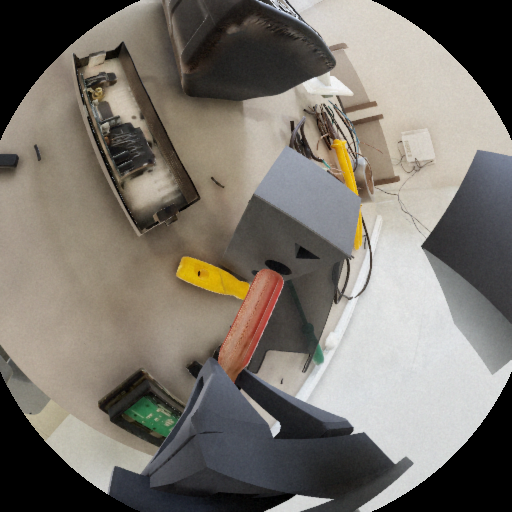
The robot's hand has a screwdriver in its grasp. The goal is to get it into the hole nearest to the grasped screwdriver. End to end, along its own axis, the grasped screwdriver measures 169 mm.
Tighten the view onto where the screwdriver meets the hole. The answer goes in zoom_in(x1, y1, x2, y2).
zoom_in(190, 220, 340, 370)
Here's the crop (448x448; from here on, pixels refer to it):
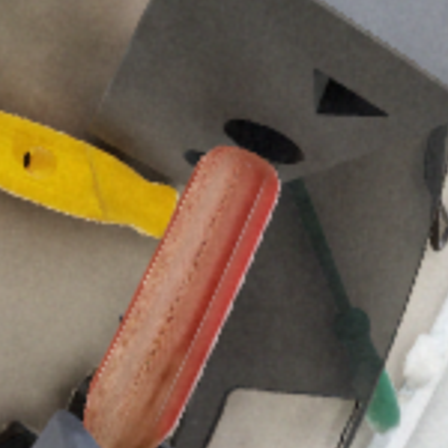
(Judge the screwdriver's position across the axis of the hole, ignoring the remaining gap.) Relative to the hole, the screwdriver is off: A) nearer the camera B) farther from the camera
A
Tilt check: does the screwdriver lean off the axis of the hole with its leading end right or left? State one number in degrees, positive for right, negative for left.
-1
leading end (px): (249, 155)
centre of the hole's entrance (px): (262, 142)
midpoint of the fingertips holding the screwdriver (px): (88, 440)
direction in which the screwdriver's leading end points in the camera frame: [0.41, -0.83, 0.37]
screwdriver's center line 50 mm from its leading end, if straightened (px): (144, 374)
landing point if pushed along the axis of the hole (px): (259, 131)
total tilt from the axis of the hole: 1 deg
